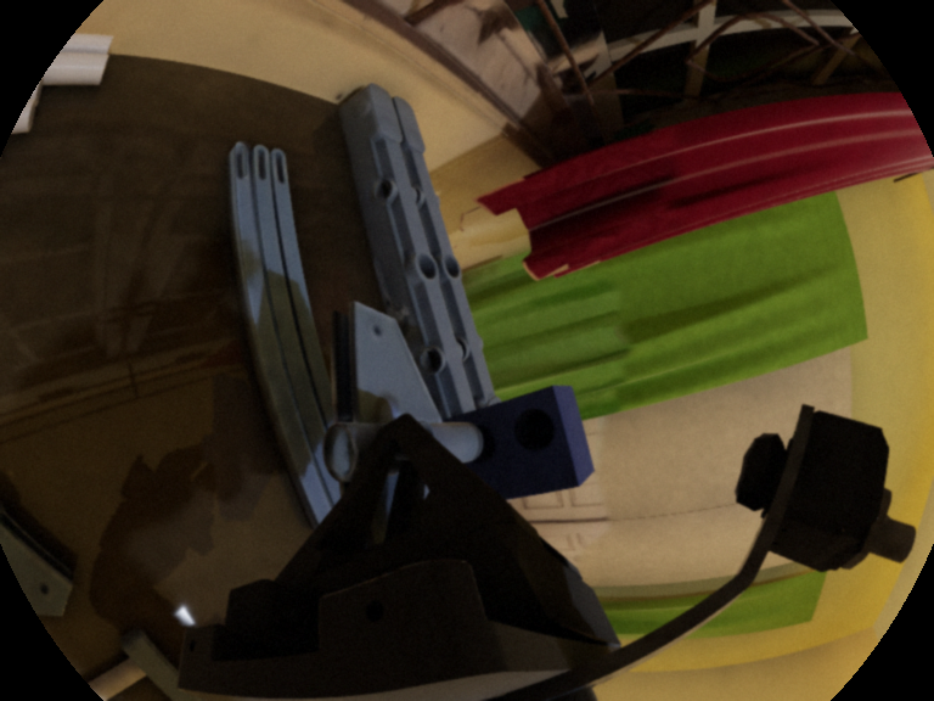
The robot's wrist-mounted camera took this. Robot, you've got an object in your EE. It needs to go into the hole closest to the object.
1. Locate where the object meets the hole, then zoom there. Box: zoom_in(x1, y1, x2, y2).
zoom_in(400, 370, 530, 500)
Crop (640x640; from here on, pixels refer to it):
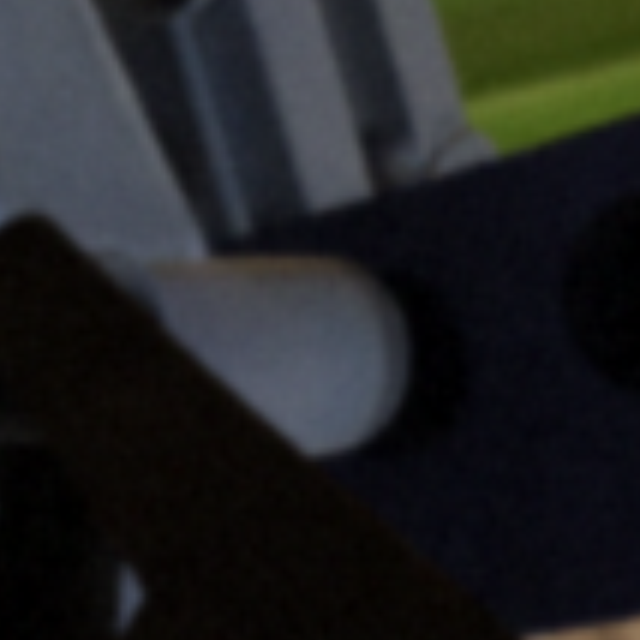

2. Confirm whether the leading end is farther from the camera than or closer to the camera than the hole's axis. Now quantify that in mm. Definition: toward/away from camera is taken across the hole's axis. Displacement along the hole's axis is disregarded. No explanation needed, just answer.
3 mm closer

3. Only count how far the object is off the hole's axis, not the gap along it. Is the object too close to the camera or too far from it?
Too close

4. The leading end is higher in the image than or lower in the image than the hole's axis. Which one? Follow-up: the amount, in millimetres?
3 mm higher

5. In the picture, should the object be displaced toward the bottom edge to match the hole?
Yes

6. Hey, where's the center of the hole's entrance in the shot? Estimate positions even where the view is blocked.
(381,365)

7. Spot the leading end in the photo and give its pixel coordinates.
(325,354)

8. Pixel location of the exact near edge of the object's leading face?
(408,334)

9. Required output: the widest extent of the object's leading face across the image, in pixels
196

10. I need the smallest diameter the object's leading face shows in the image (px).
166

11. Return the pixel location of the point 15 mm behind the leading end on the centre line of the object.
(250,362)

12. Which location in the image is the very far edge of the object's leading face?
(246,372)

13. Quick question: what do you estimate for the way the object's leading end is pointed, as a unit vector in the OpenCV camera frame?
[0.54, 0.15, 0.83]

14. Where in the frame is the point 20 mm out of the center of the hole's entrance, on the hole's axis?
(292,386)

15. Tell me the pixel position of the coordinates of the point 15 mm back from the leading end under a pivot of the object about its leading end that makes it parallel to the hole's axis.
(251,369)

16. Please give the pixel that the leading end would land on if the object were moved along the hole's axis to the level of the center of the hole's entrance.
(395,338)

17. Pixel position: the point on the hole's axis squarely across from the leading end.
(310,382)
